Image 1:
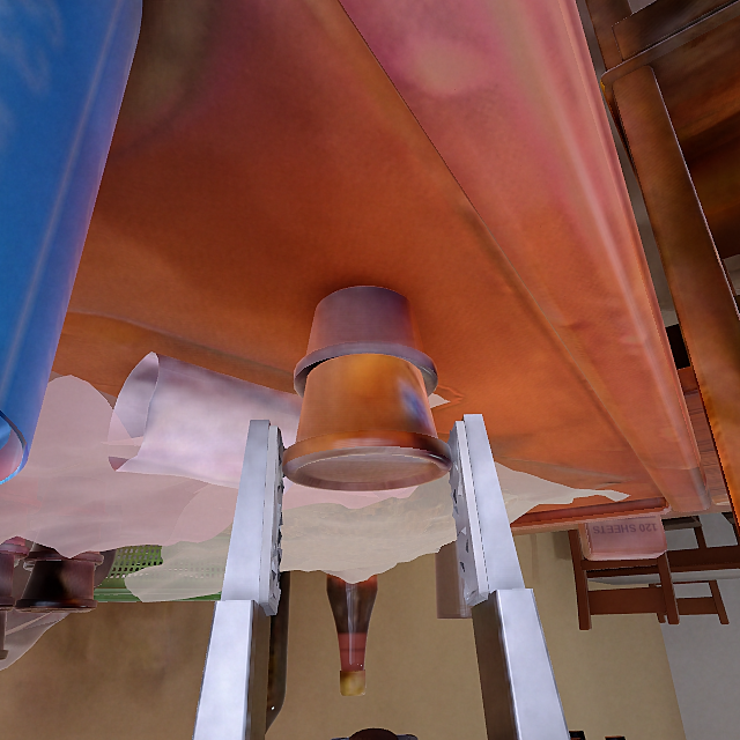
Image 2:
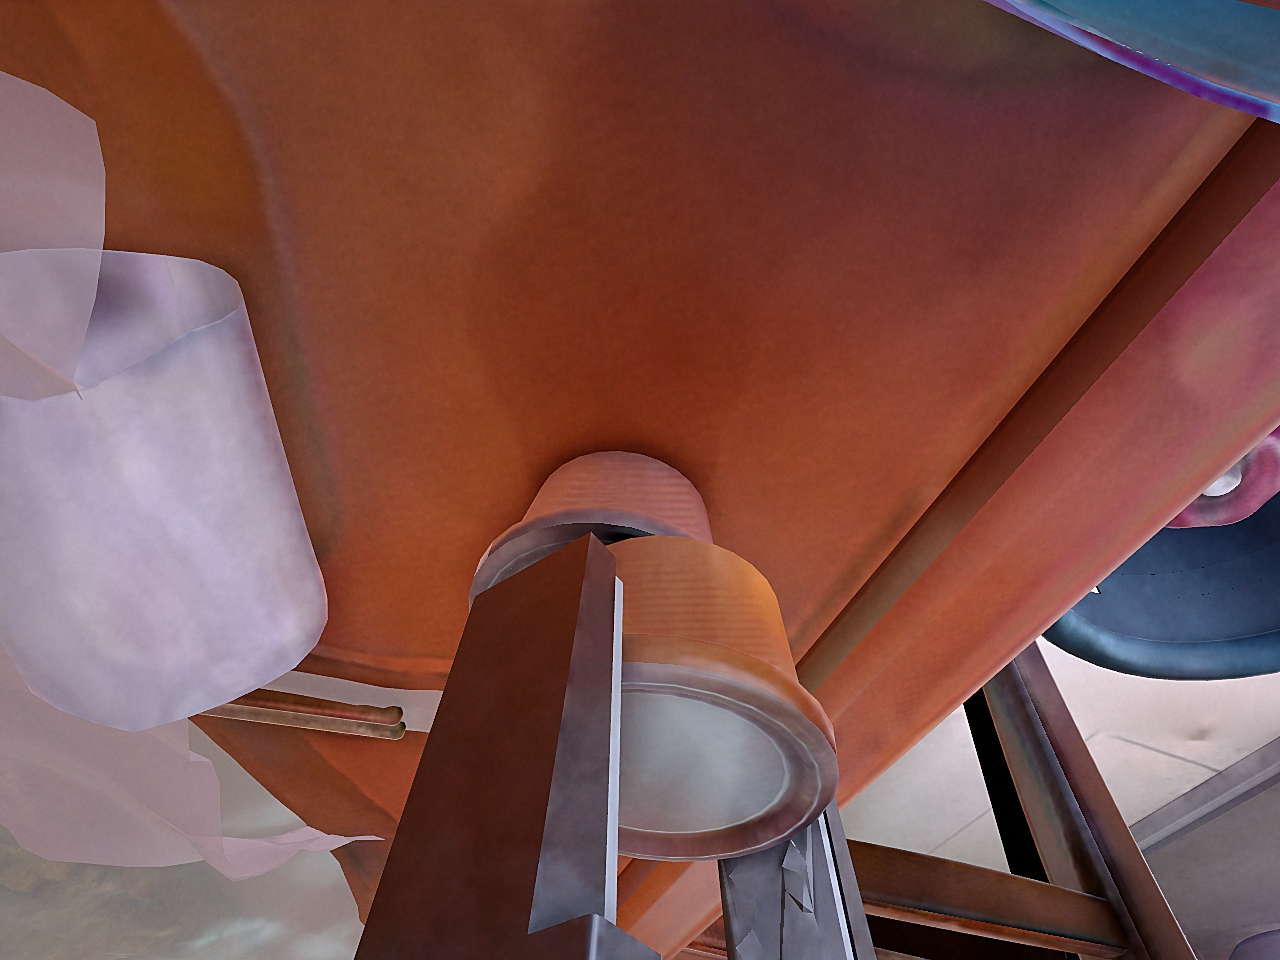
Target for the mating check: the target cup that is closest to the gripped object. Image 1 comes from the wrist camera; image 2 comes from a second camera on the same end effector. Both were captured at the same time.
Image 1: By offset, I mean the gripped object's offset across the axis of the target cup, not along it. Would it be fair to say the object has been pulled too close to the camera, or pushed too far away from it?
pulled
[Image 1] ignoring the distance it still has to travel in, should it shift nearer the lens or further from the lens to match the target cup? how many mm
further from the lens, 12.6 mm
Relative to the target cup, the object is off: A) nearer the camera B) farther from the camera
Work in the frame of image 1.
A
